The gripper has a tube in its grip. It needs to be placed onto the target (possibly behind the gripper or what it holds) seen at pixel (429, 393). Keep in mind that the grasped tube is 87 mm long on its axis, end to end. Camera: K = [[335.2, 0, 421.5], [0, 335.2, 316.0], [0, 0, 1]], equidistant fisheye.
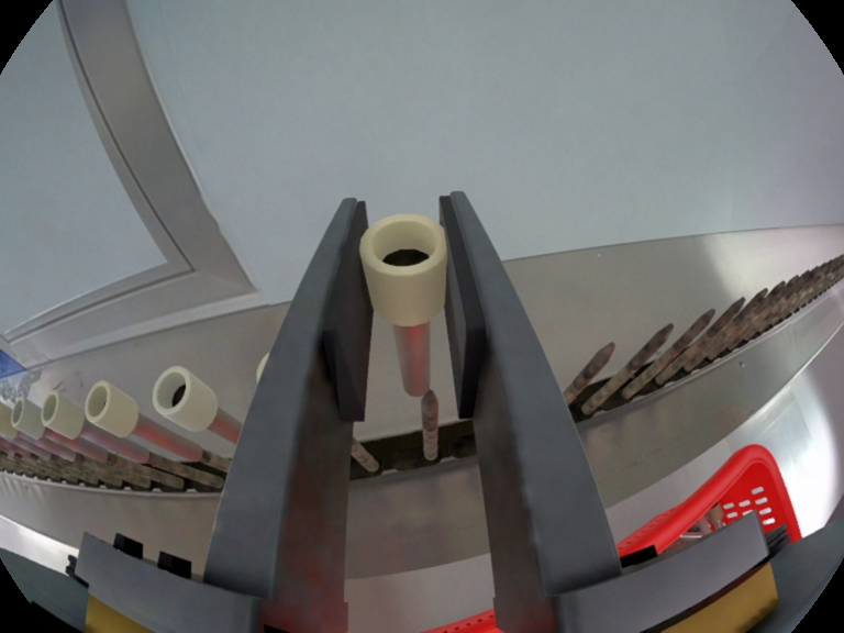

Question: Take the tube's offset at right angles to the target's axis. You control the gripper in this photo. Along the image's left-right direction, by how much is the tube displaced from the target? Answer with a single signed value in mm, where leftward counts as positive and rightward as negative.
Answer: +5 mm
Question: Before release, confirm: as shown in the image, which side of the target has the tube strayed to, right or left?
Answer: Left
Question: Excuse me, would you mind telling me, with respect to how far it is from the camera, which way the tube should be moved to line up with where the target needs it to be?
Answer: Nearer the camera
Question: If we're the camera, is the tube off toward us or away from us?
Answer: away from us
